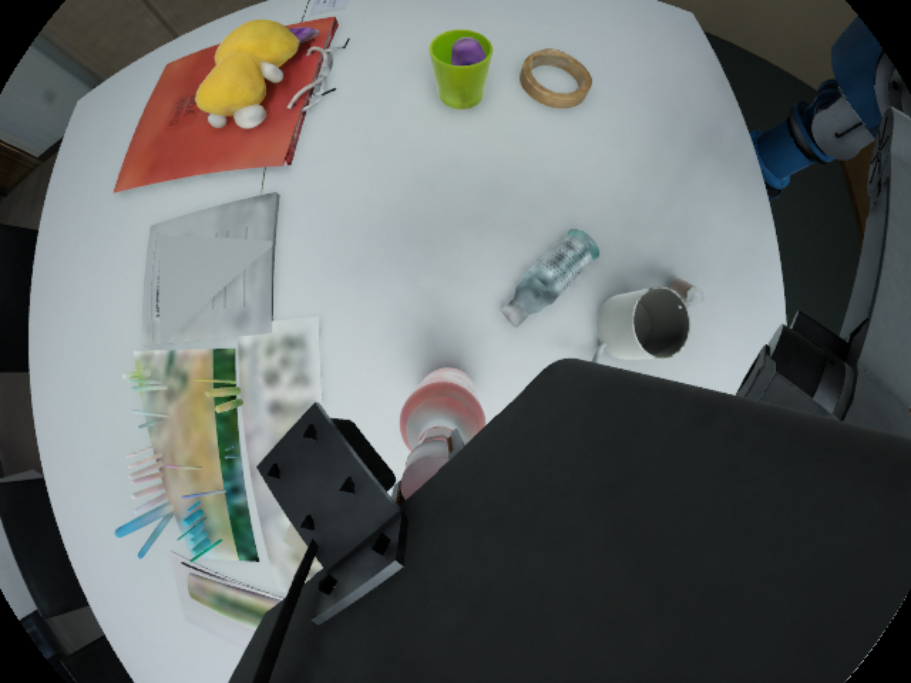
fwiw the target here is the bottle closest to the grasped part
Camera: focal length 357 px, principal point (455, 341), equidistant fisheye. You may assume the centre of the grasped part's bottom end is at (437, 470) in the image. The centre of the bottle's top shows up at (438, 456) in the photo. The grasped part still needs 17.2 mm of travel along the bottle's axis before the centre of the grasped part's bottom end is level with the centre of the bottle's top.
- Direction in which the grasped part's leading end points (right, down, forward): [0.00, 0.02, 1.00]
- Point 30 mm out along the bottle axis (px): (435, 476)
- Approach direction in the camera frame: [0.00, 0.01, 1.00]
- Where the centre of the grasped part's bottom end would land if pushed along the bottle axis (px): (439, 459)
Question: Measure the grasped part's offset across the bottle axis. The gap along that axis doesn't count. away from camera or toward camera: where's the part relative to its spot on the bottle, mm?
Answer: away from camera, 1.9 mm
